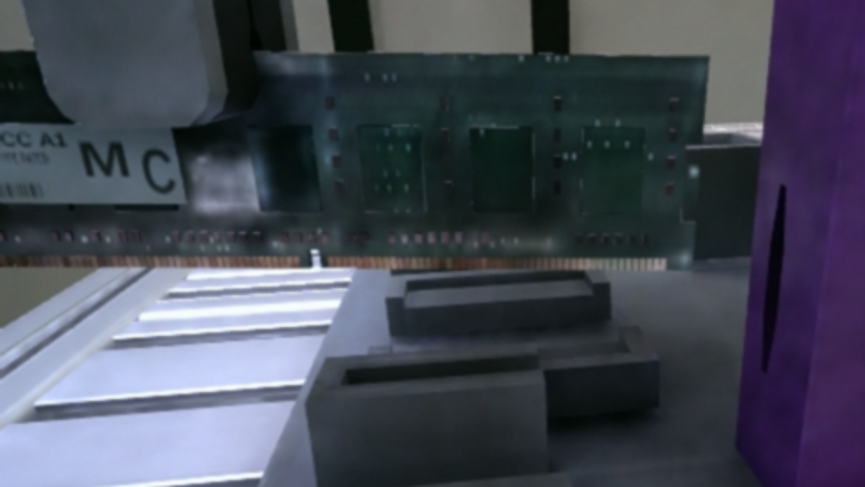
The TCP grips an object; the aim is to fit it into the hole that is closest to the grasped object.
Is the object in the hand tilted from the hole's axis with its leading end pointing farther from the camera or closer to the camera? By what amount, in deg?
7° closer
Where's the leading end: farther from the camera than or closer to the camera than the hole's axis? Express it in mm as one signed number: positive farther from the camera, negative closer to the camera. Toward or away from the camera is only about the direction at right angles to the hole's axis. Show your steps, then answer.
Leading end at (699, 168), hole at (773, 283)
Gap along the axis ≈ 13.9 mm
Pushed straight in, it lands at (794, 163)
Its miss has a component of 24.2 px closer to the camera
Scale that way ≈ 3.16 px/mm
Offset = 24.2 / 3.16 = 7.7 mm
Answer: -7.7
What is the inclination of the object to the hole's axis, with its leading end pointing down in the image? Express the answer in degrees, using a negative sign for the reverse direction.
4
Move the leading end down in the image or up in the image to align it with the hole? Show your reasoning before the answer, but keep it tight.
Leading end at (699, 168), hole at (773, 283)
Gap along the axis ≈ 13.9 mm
Pushed straight in, it lands at (794, 163)
Its miss has a component of 118.0 px up in the image
Scale that way ≈ 6.8 px/mm
Offset = 118.0 / 6.8 = 17.4 mm
Answer: Down
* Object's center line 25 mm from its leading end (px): (518, 167)
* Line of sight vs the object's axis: 78°
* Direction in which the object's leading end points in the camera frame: [1.00, 0.00, 0.02]
